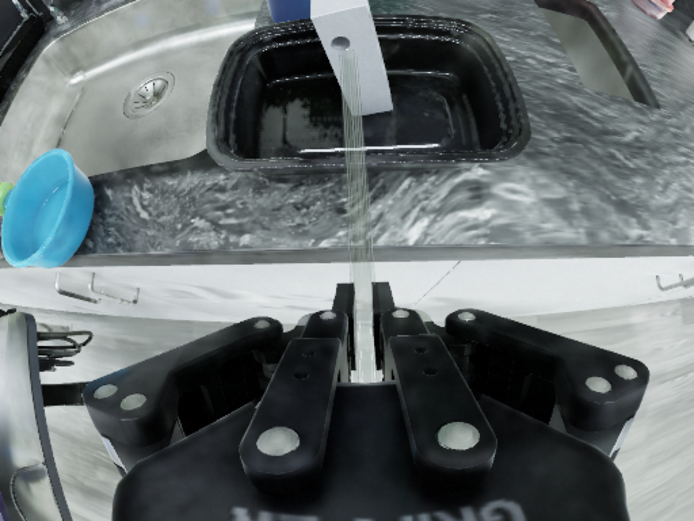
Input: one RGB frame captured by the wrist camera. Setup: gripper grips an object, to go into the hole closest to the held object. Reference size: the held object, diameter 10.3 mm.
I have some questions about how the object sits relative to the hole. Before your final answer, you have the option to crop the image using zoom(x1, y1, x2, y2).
zoom(280, 0, 420, 140)
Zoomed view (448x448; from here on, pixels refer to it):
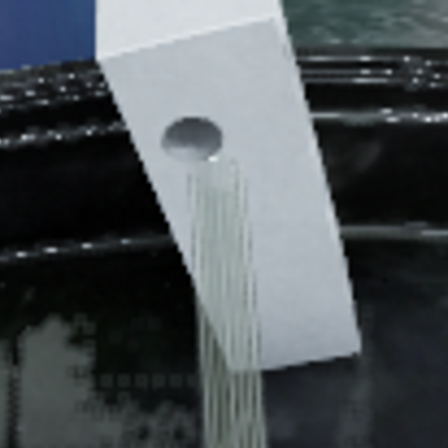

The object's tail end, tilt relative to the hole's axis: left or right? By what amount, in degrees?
left, 1 degree

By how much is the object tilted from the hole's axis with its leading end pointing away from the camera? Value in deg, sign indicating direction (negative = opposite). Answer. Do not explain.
+1
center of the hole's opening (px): (192, 140)
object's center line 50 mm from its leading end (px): (229, 356)
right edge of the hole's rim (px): (223, 138)
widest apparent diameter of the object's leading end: 55 px
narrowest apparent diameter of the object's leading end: 40 px
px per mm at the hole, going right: 5.0
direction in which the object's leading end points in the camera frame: [-0.04, -0.96, 0.28]
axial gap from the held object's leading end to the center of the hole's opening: 13.5 mm
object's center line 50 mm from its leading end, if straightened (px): (233, 360)
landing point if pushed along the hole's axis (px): (212, 132)
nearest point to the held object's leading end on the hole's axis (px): (195, 181)
